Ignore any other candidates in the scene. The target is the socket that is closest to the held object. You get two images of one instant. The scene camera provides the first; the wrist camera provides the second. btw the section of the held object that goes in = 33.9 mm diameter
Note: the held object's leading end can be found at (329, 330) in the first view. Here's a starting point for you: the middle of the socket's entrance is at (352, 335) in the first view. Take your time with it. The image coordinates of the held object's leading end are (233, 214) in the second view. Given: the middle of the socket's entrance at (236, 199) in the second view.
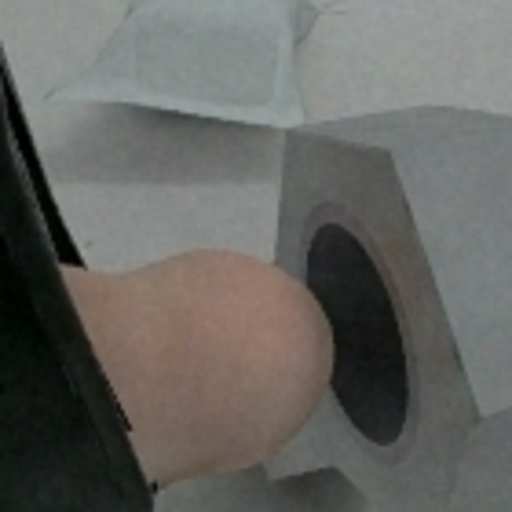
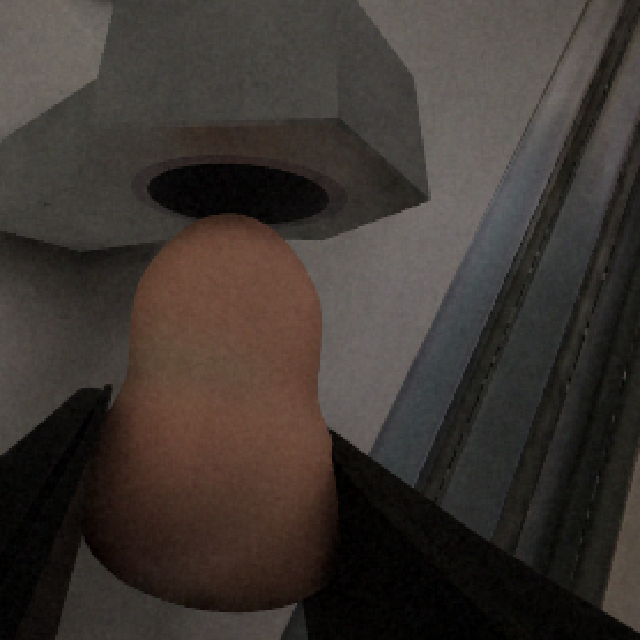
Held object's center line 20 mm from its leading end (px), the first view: (210, 362)
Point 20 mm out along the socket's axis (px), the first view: (236, 368)
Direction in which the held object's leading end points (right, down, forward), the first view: [0.90, -0.25, 0.37]
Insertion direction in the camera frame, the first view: [0.89, -0.26, 0.37]
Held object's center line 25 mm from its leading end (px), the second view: (223, 350)
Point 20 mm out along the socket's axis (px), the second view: (230, 300)
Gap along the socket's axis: 0.004 m
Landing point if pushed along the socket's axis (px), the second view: (234, 196)
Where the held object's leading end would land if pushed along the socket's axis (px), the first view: (350, 324)
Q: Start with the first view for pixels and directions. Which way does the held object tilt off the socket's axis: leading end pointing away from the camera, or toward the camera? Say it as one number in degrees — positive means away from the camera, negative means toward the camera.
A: 0
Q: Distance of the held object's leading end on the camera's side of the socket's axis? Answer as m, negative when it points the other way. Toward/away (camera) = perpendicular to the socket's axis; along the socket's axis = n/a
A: +0.001
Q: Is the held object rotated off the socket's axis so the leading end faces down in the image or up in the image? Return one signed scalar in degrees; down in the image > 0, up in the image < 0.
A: +1
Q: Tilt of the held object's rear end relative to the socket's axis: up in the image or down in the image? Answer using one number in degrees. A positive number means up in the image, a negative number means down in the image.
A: +1
